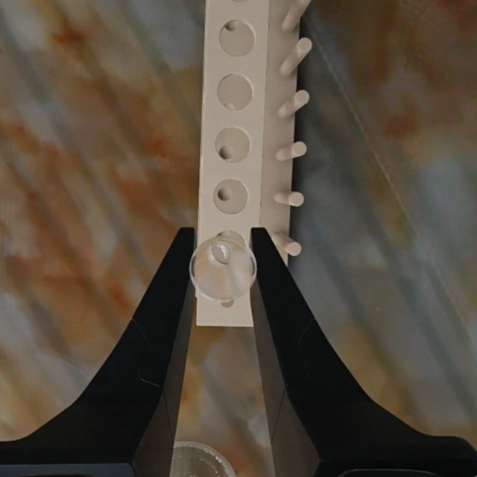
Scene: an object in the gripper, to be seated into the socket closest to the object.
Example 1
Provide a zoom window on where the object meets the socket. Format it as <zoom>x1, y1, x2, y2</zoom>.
<zoom>180, 220, 280, 320</zoom>
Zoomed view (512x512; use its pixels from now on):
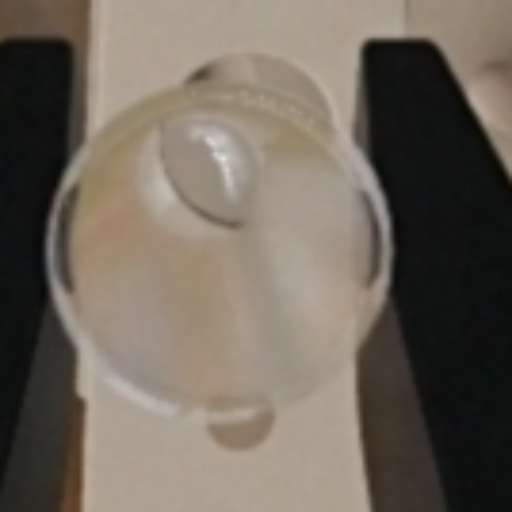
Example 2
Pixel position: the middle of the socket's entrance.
x=250, y=141
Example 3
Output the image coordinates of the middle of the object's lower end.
x=200, y=174
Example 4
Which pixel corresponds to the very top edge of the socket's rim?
x=250, y=52
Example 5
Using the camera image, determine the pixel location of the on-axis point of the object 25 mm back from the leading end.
x=201, y=179
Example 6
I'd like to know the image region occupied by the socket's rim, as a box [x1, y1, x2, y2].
[161, 52, 339, 229]
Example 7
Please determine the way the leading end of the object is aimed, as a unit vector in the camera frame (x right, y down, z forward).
[-0.04, 0.01, 1.00]
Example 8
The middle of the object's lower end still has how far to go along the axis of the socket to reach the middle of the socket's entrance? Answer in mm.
Hard to tell from nearly end-on: roughly 0 to 24 mm. A side view would help.
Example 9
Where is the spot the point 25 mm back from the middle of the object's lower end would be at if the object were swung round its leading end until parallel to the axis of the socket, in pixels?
x=210, y=205
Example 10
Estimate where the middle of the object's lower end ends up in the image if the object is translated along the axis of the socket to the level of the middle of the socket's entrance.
x=199, y=171
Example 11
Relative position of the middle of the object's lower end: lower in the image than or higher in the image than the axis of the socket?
Lower
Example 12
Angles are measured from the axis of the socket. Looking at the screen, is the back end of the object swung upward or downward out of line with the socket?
upward
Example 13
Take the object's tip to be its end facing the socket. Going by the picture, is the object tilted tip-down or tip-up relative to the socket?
tip-down
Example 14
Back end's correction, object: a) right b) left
a
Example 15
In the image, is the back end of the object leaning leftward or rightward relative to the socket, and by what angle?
Leftward, 2°
